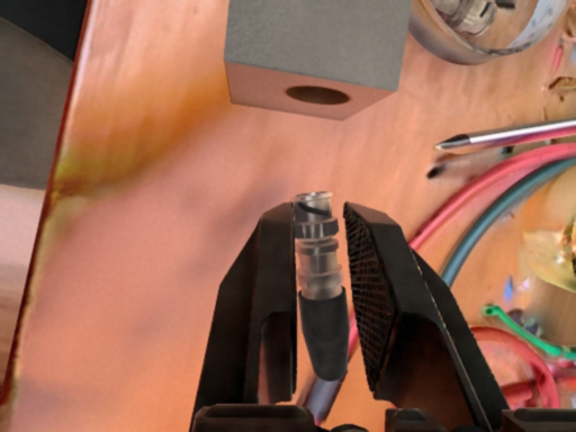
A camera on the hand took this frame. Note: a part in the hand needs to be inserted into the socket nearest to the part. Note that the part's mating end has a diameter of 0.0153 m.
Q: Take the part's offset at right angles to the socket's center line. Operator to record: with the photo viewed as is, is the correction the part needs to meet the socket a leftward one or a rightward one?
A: Leftward

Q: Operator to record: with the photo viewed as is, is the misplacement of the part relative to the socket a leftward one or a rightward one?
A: Rightward

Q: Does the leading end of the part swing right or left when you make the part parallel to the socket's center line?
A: Right

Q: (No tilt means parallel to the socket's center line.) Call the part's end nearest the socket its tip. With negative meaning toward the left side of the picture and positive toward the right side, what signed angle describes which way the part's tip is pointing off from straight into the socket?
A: -14°

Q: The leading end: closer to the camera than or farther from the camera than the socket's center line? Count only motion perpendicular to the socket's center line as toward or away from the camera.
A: Closer

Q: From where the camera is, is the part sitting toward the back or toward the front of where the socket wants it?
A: front

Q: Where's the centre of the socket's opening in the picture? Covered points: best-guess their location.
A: (317, 96)

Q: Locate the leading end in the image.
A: (310, 194)

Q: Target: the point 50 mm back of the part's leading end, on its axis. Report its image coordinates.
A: (327, 346)

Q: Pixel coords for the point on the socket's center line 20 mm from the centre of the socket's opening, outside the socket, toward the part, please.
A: (308, 160)

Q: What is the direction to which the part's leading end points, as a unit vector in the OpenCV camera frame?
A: [-0.12, -0.98, -0.14]

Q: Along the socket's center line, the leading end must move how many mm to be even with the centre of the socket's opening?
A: 30.3 mm

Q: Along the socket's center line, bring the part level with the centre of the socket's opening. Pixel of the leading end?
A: (324, 91)

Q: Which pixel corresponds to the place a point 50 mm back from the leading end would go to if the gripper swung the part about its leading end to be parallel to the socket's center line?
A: (289, 349)

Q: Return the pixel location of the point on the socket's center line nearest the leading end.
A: (304, 192)
